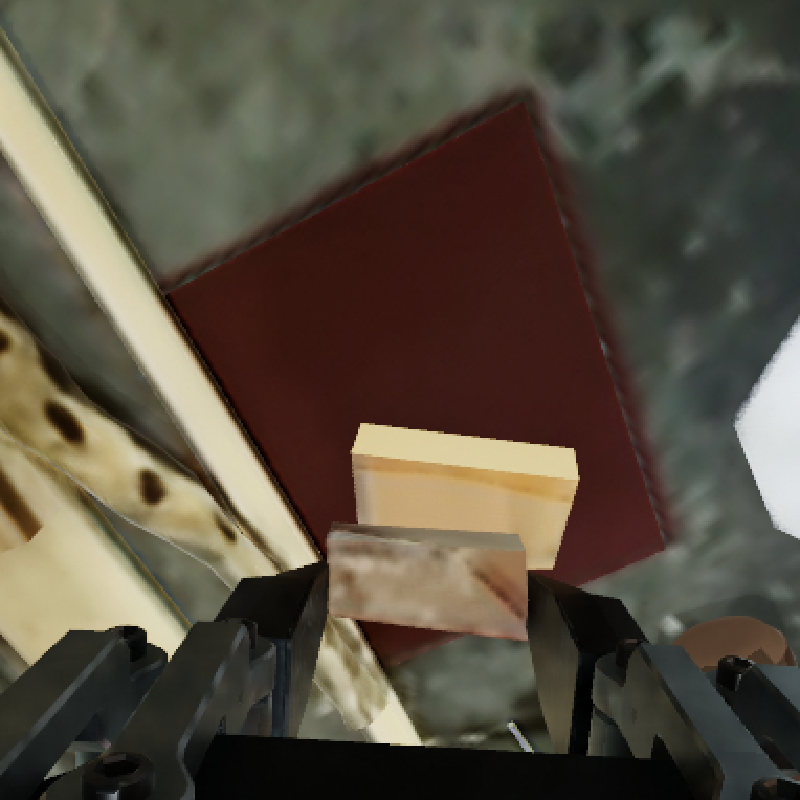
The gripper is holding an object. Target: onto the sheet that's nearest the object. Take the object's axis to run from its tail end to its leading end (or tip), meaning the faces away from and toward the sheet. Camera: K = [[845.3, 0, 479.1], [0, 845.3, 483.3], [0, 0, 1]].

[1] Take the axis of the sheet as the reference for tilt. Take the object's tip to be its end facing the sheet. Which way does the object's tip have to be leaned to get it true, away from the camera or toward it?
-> Toward
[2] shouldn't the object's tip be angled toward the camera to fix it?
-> yes
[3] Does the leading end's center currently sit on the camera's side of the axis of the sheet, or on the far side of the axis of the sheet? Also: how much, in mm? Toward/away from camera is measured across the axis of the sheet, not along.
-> Far side, 15 mm
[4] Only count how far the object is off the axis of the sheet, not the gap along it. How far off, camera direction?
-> 15 mm too far from the camera.
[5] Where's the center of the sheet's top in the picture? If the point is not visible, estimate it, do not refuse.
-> [443, 433]
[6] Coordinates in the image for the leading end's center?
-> [429, 571]
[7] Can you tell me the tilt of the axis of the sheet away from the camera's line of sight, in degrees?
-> 25 deg
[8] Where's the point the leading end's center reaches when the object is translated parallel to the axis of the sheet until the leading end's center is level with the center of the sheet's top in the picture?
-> [440, 487]
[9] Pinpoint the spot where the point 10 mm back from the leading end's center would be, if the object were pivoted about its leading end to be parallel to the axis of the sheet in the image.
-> [425, 598]
